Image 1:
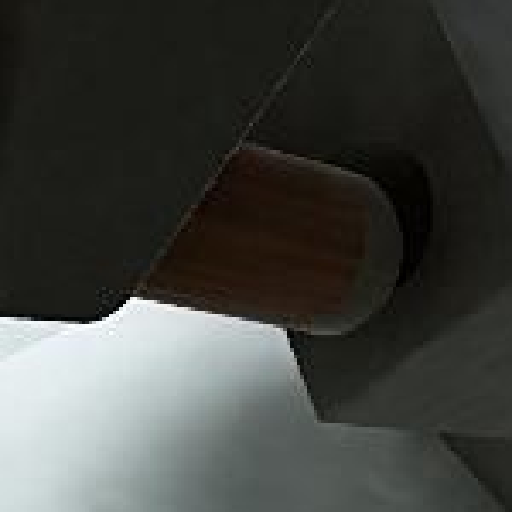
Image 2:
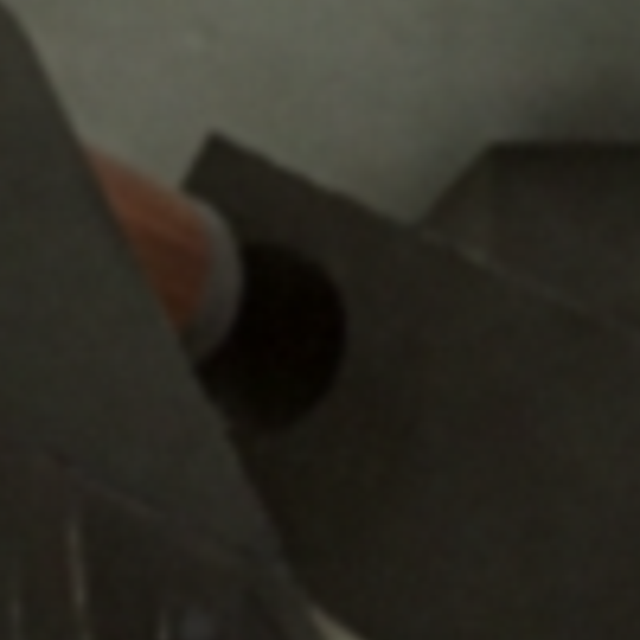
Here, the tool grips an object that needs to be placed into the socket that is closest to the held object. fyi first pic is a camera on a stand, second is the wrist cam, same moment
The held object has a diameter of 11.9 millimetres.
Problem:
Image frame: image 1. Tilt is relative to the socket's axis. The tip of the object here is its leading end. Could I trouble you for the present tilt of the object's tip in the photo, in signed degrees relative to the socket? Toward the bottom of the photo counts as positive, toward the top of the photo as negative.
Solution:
+2°
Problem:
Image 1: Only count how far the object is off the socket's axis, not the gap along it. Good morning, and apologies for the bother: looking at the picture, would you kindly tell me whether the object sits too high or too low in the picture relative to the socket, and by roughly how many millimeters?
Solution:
Too low, by 3 mm
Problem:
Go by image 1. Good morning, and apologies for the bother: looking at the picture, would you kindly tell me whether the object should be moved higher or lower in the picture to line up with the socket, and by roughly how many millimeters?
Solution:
Higher, by 3 mm
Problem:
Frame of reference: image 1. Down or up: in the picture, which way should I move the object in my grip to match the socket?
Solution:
up
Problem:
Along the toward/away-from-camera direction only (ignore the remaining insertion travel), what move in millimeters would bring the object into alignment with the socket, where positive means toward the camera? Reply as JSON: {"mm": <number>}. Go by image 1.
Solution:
{"mm": -3}
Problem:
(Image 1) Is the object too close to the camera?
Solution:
Yes.
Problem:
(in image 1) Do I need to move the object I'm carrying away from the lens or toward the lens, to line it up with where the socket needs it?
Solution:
I need to move it away from the lens.
